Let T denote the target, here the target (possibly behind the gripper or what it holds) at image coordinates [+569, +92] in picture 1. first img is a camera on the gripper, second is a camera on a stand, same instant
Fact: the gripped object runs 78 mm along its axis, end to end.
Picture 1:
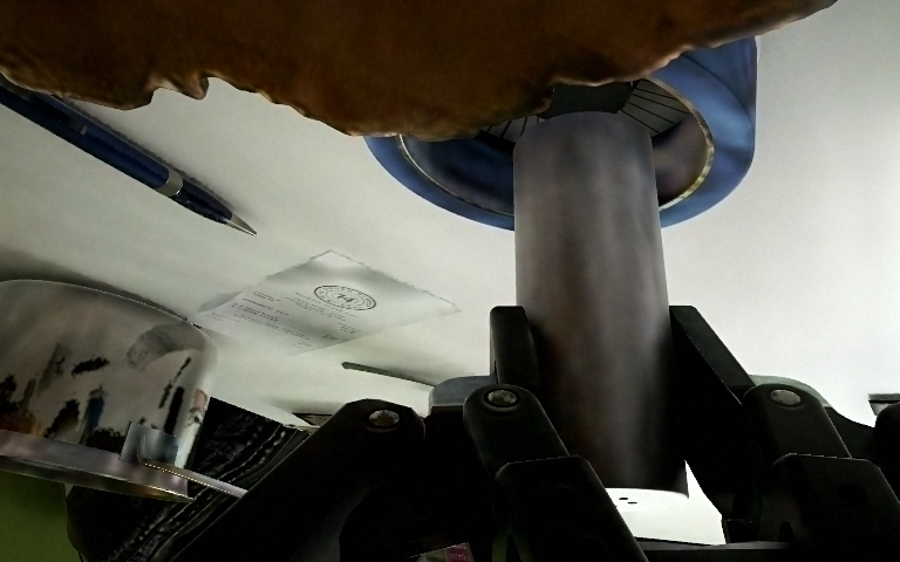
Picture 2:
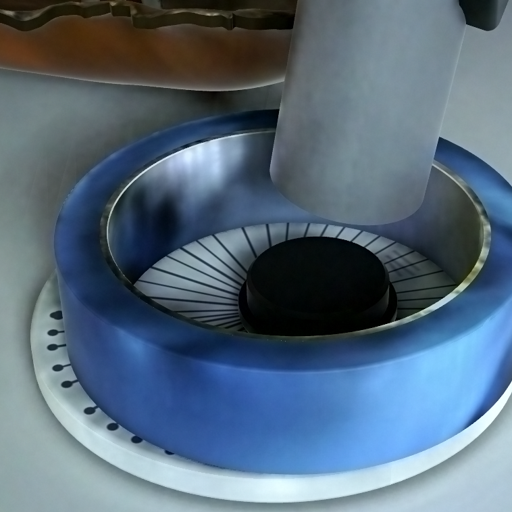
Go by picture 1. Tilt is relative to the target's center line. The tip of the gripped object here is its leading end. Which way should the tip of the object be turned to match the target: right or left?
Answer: Right
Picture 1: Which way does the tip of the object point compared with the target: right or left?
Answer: Left
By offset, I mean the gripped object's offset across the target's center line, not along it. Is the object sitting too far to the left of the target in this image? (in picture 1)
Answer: No
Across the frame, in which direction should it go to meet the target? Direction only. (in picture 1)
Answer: left
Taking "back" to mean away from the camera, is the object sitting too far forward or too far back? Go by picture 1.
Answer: too far forward
